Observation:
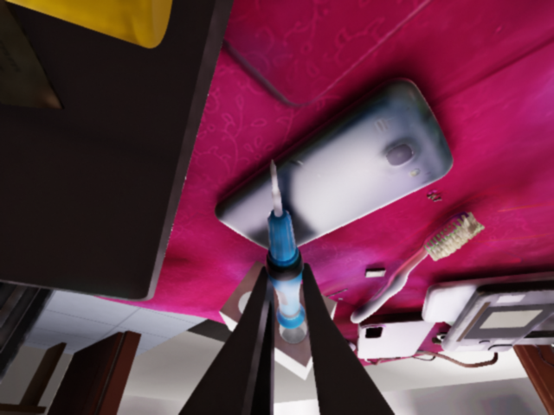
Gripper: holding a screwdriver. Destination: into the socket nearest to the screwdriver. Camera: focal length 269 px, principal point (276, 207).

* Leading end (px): (290, 314)
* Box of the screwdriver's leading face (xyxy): [276, 300, 305, 329]
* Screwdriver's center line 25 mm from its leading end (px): (288, 298)
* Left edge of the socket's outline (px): (279, 329)
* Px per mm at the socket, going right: 1.5
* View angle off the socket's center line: 17.5°
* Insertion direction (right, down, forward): [0.06, 0.67, 0.74]
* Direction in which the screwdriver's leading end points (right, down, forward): [0.08, 0.66, 0.75]
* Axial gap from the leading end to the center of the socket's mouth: 20.6 mm
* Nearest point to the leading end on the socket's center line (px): (292, 317)
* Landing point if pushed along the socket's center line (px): (291, 325)
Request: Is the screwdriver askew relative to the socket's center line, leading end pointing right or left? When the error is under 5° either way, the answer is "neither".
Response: neither
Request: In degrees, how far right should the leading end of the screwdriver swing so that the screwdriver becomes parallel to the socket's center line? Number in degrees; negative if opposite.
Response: -1.1
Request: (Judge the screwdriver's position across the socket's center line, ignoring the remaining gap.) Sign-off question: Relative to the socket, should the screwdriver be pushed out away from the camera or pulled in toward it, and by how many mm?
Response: In toward the camera, 2.0 mm
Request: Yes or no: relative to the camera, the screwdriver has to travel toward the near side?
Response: Yes
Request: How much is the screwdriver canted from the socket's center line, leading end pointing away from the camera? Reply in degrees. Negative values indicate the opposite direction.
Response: 0.4
